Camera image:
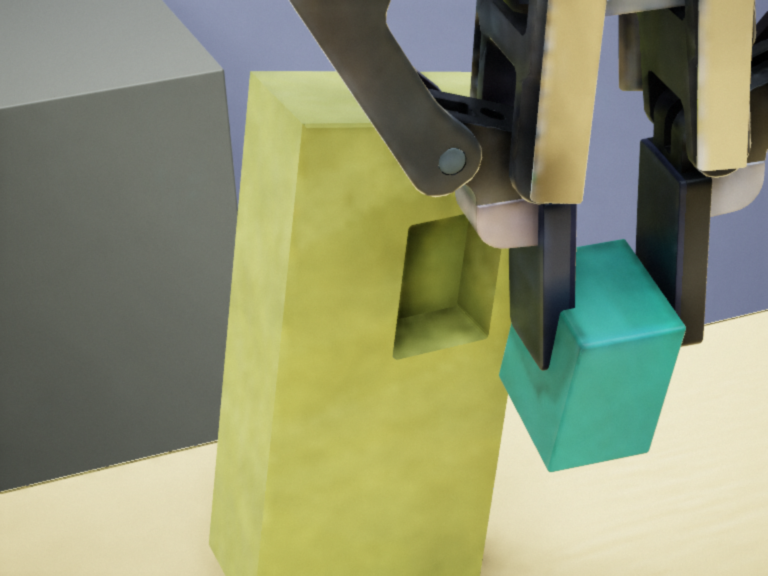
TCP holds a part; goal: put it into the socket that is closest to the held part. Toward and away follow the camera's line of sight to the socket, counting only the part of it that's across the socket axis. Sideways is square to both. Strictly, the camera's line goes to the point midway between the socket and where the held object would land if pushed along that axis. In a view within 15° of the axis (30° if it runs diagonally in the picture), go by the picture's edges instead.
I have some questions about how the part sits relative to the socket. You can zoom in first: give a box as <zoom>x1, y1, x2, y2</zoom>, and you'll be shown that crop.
<zoom>308, 50, 768, 510</zoom>
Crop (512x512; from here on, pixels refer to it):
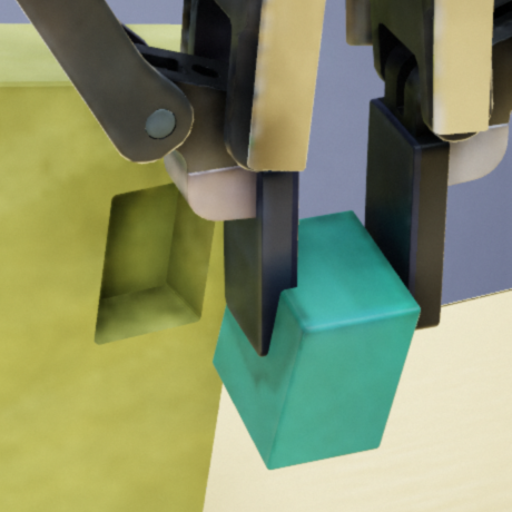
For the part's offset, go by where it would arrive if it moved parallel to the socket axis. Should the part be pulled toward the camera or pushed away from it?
pulled
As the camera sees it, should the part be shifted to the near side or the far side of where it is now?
the near side
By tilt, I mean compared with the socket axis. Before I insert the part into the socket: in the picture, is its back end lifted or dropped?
Dropped
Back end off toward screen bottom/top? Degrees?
Toward screen bottom, 10°
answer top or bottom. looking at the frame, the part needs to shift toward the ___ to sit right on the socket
bottom
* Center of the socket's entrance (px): [157, 259]
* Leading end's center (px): [280, 286]
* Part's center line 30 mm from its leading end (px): [339, 381]
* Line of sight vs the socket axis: 34°
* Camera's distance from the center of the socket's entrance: 40.7 cm
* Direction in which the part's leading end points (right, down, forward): [-0.27, -0.55, 0.79]
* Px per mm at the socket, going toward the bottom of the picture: 5.0
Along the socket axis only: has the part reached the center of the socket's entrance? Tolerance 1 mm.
No
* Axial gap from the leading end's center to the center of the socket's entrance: 30 mm
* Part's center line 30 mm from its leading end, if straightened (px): [355, 355]
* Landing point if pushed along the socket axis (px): [215, 226]
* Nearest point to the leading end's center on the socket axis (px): [218, 322]
